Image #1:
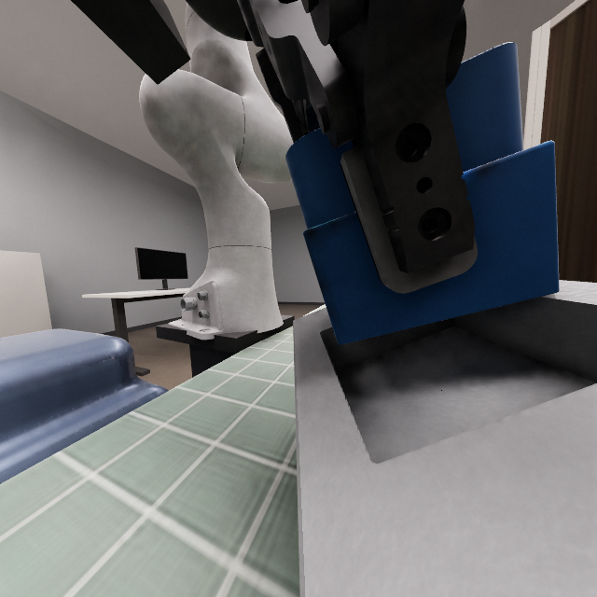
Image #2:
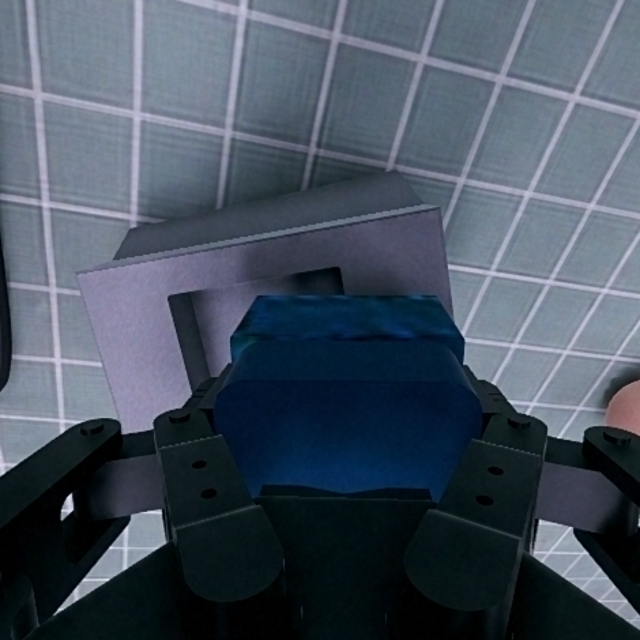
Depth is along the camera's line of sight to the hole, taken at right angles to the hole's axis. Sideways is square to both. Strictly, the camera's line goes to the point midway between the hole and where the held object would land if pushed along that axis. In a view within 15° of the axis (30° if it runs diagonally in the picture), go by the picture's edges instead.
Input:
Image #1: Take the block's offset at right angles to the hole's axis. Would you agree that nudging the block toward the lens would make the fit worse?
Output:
No
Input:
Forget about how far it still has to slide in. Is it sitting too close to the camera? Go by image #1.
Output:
No
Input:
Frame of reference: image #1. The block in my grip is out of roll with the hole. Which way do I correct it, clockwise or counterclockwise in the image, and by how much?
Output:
Counterclockwise, by 9.5°.
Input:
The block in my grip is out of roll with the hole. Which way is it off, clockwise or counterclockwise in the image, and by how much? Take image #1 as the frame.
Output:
Clockwise, by 9.5°.
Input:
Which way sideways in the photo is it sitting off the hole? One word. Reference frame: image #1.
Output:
left
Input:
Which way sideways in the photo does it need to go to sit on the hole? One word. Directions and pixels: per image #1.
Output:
right
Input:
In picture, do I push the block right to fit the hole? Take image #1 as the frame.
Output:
Yes
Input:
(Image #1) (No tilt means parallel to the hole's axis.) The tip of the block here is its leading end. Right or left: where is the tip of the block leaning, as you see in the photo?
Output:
left
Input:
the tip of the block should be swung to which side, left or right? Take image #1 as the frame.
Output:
right
